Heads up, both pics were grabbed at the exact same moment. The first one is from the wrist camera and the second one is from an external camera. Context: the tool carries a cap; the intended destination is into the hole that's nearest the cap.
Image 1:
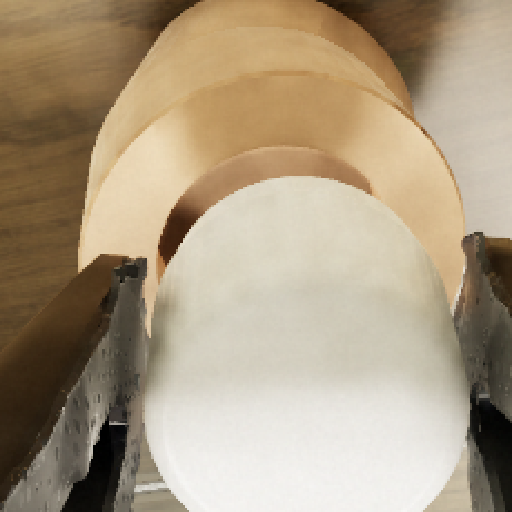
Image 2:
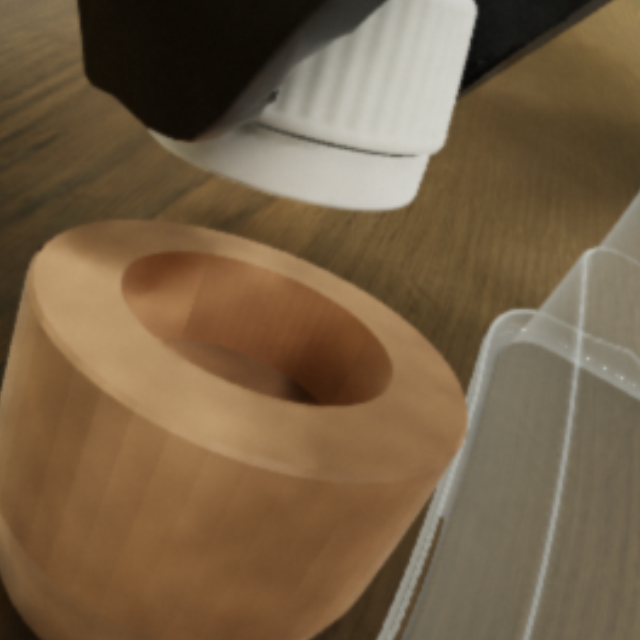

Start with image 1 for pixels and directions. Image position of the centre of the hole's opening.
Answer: [278, 260]

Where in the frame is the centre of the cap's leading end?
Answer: [299, 297]

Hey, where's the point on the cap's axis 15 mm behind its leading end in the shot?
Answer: [305, 380]

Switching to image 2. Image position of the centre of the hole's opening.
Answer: [261, 318]

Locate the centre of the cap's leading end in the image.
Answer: [282, 151]

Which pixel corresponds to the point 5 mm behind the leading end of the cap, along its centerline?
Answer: [294, 106]

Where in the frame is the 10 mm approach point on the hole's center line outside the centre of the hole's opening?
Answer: [293, 236]

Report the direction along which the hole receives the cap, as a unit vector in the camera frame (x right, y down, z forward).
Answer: [-0.28, 0.88, 0.39]

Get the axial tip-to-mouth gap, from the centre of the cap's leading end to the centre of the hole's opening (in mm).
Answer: 17.6

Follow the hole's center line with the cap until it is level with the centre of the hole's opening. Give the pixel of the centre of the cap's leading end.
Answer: [228, 297]

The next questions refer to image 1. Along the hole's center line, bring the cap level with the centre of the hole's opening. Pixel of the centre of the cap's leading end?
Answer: [276, 227]

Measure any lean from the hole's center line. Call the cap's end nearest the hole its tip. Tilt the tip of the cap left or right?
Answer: Left

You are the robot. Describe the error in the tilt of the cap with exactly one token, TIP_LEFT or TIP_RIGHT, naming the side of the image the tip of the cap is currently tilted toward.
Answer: TIP_RIGHT

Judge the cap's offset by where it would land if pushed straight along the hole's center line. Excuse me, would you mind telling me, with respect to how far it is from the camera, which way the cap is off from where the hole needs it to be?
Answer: Too near the camera
